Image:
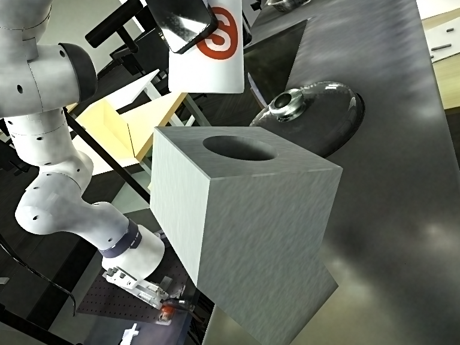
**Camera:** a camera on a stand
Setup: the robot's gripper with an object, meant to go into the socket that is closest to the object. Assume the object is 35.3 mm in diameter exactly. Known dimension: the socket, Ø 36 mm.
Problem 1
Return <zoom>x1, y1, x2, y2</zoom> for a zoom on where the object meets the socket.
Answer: <zoom>70, 0, 310, 240</zoom>
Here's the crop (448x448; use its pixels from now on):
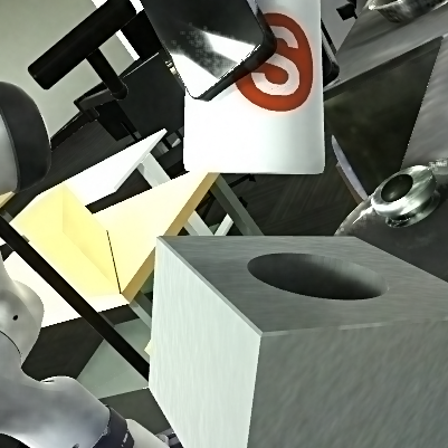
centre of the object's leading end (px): (254, 172)
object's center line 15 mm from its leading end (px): (254, 110)
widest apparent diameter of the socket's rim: 144 px
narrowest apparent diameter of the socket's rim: 42 px
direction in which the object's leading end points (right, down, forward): [-0.02, 0.97, 0.23]
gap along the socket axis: 21 mm
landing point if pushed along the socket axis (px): (246, 253)
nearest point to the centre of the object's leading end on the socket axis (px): (331, 190)

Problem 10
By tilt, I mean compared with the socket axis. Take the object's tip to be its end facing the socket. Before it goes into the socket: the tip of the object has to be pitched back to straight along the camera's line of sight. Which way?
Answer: Away from the lens

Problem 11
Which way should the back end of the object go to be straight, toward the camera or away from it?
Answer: Toward the camera, by 8°.

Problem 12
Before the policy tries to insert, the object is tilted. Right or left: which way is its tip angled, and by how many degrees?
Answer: Right, 7 degrees

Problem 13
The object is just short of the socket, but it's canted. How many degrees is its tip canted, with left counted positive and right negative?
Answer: -7°

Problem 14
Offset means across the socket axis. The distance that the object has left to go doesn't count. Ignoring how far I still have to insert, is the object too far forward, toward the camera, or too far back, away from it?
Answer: It's too far back.

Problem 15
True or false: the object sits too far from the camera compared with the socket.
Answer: True
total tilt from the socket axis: 11°
